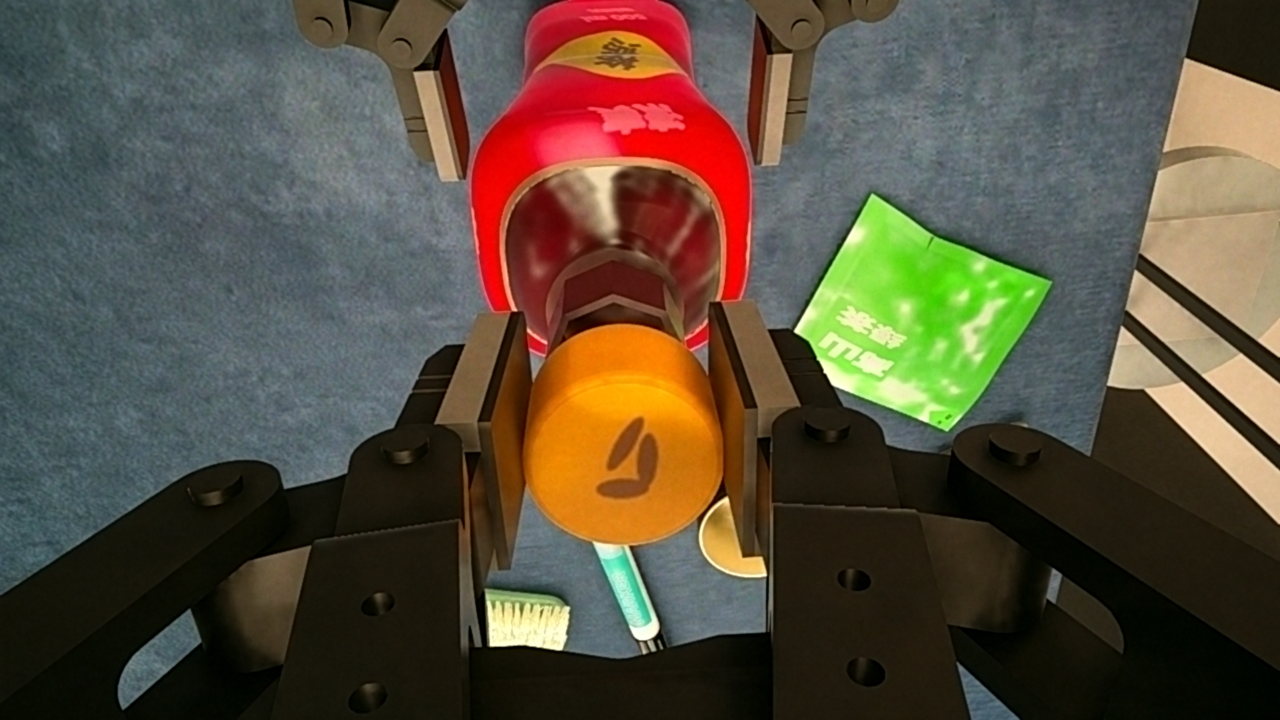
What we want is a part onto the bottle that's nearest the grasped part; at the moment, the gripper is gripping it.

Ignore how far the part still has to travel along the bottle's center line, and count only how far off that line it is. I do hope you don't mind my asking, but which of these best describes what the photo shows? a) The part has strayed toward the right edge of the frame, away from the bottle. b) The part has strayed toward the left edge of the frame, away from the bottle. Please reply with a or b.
a
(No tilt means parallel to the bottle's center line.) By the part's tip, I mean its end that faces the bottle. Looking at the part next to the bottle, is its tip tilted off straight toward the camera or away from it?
Its tip is tilted off away from the camera.
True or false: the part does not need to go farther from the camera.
True
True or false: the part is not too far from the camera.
False
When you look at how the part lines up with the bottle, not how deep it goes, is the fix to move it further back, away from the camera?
No
